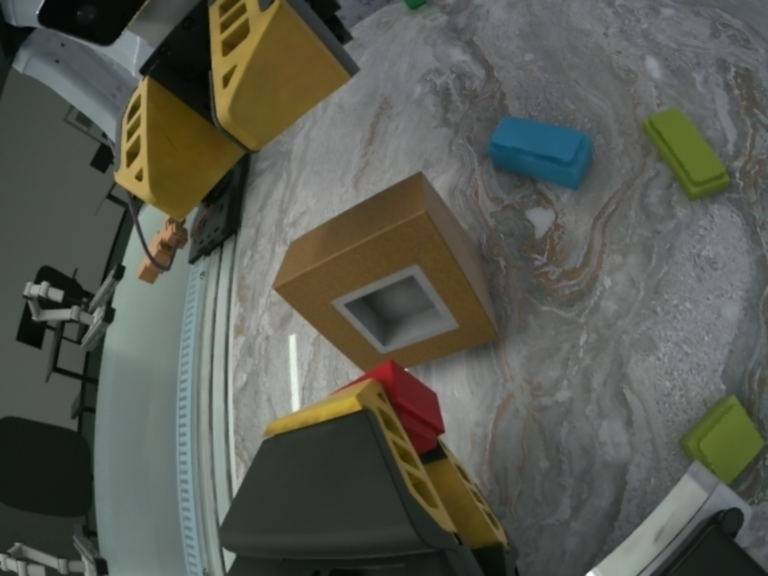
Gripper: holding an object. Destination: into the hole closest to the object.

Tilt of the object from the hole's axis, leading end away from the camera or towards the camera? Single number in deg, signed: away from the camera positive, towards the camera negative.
6

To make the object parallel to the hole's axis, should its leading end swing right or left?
right

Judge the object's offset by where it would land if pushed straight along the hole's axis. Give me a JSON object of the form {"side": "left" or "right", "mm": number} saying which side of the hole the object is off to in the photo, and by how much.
{"side": "left", "mm": 4.0}

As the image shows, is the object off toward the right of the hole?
No

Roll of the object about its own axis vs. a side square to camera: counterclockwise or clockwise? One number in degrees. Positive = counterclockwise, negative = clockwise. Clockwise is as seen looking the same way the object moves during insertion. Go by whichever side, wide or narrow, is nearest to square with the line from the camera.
35

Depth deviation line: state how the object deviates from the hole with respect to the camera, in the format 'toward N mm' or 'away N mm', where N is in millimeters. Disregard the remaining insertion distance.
away 7.7 mm

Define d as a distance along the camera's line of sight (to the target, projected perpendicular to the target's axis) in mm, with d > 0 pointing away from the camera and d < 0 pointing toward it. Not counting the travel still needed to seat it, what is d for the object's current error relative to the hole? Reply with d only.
7.7

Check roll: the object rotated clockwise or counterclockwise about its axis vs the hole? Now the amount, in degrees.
7 degrees counterclockwise

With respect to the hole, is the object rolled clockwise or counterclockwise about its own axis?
counterclockwise
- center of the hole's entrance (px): (397, 315)
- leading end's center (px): (384, 395)
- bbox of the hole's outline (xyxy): [342, 274, 448, 347]
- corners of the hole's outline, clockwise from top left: (342, 304), (412, 274), (448, 324), (384, 347)
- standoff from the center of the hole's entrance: 37.7 mm
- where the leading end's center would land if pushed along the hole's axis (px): (388, 325)
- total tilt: 10 degrees
